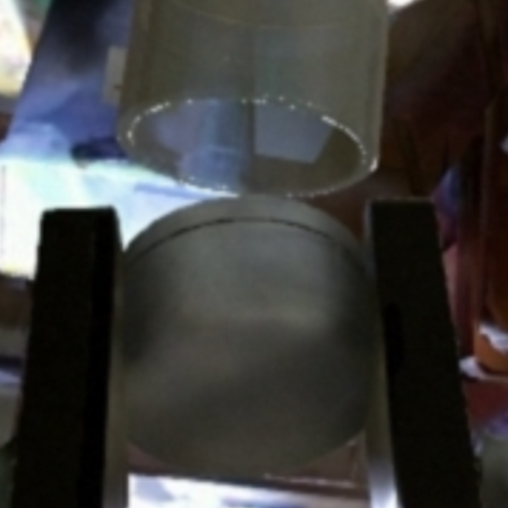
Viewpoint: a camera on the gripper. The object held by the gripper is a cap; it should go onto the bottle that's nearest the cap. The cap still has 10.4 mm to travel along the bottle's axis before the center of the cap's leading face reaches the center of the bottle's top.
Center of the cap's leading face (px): [241, 285]
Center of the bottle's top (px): [246, 150]
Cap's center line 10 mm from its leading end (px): [245, 360]
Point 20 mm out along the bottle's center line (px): [223, 347]
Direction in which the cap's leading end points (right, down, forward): [-0.10, -0.65, 0.75]
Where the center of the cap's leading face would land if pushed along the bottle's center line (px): [252, 191]
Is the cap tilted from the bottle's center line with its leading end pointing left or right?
Left
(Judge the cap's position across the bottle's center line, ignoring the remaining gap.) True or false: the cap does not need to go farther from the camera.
True
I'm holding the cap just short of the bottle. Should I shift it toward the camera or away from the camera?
I should shift it toward the camera.
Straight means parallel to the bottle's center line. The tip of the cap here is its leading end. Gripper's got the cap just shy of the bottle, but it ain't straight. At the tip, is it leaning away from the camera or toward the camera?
Away
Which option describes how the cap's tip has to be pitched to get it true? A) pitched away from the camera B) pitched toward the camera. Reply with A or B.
B
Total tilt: 27 deg
